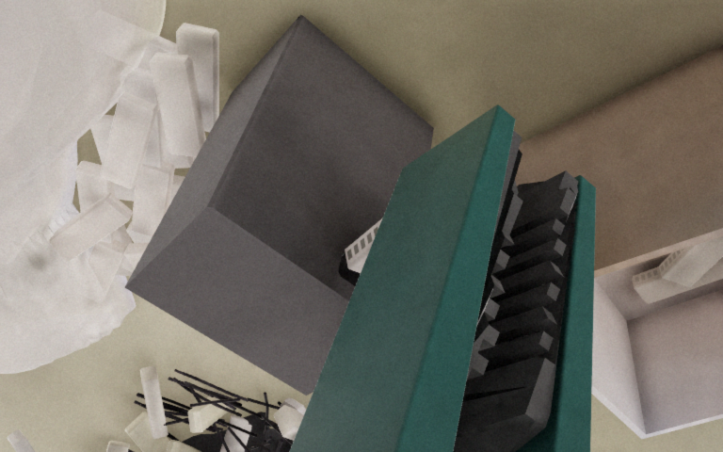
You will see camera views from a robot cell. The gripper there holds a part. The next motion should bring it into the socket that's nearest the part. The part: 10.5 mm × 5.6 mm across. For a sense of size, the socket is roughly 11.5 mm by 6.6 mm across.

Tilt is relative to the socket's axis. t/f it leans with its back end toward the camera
false
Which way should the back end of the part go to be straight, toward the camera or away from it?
Toward the camera, by 4.6°.
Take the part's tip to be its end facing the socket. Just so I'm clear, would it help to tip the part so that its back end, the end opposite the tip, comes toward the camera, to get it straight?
Yes
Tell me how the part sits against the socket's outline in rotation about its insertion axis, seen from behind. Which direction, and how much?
Counterclockwise, 19.1 degrees
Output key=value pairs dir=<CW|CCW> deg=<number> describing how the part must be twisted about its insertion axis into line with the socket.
dir=CW deg=19.1
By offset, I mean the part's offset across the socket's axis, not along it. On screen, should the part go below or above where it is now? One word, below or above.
below
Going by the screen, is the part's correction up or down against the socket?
The correction is down on the screen.
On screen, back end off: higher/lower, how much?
Higher, 3.3°
